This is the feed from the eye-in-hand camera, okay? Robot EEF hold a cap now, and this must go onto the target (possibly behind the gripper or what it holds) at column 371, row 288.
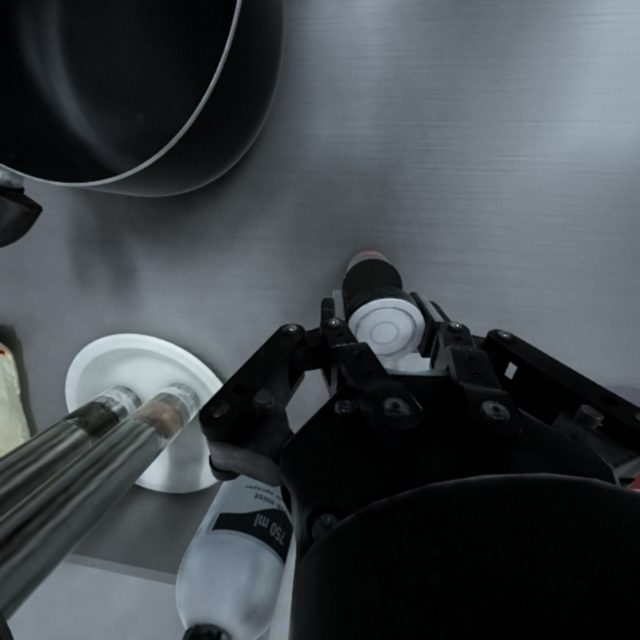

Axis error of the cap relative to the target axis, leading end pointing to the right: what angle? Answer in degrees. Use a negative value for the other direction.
-7
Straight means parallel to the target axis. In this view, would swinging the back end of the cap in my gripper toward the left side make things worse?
No
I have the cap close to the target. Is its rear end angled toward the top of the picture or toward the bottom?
Bottom
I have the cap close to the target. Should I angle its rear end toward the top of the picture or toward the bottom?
Top
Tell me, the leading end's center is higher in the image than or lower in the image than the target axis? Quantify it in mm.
8 mm lower
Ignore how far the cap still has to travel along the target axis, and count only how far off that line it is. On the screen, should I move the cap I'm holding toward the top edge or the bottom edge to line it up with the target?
top
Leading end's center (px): x=380, y=319
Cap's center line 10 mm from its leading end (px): x=383, y=330
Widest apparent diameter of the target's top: 61 px
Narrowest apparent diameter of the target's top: 58 px
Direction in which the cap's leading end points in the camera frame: [0.01, -0.57, 0.82]
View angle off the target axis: 11°
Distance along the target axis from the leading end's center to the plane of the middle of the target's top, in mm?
Unclear from nearly end-on: about 24 to 45 mm. A side view would settle it.
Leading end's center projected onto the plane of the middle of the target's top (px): x=376, y=301
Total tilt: 18°
